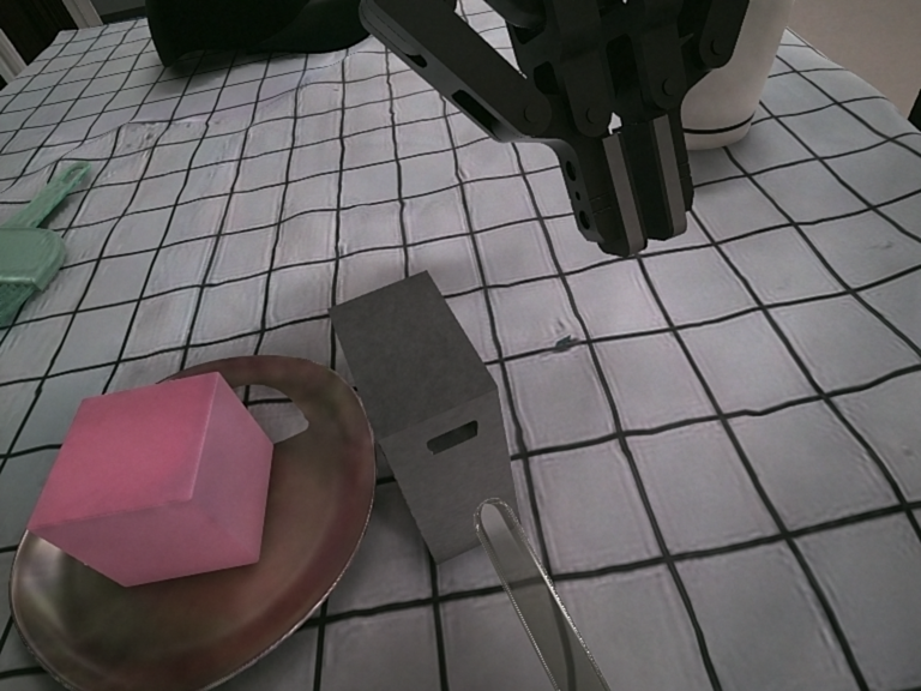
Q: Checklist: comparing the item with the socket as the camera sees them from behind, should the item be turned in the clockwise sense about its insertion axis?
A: Yes
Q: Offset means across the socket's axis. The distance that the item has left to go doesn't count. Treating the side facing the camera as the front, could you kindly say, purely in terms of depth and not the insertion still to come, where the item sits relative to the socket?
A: Behind it
